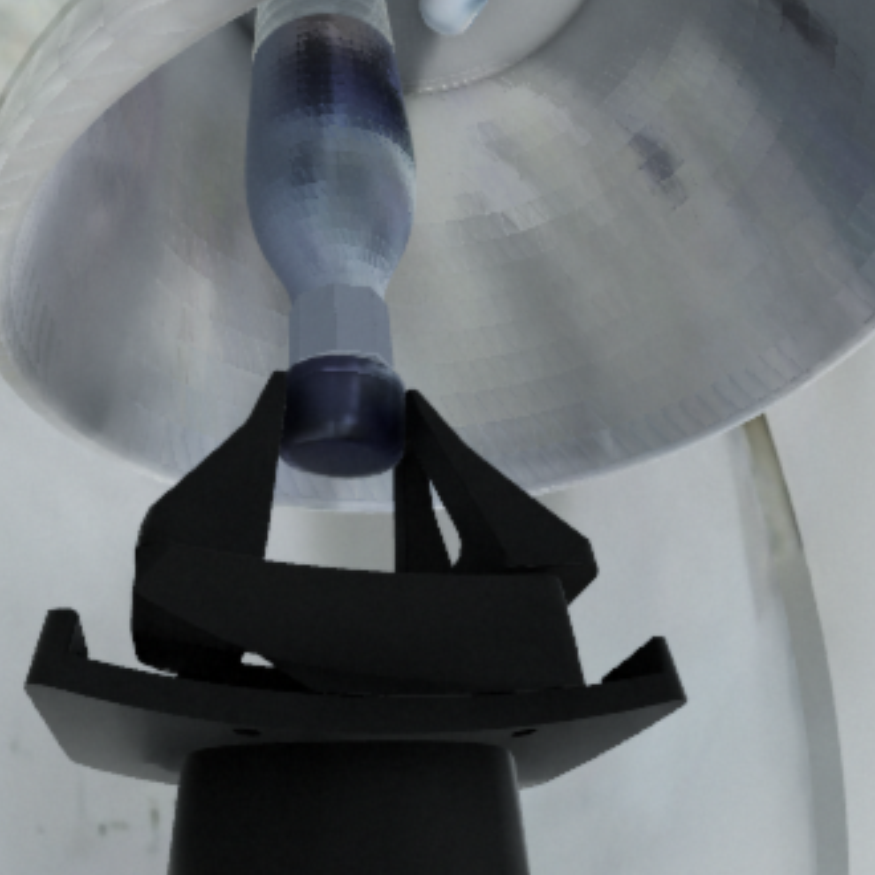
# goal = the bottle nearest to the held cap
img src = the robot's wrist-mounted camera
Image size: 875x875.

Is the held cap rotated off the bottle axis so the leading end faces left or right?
right
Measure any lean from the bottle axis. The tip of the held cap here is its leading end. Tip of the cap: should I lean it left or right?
Left.
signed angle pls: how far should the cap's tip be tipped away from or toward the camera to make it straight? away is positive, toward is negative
-7°
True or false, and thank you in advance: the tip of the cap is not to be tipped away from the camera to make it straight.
True
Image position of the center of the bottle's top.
[341, 371]
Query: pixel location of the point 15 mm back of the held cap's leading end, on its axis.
[340, 429]
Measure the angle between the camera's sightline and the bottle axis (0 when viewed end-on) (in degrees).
66
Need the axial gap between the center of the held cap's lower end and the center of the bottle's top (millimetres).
3.2
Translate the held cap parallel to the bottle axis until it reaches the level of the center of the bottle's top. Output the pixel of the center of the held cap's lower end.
[342, 371]
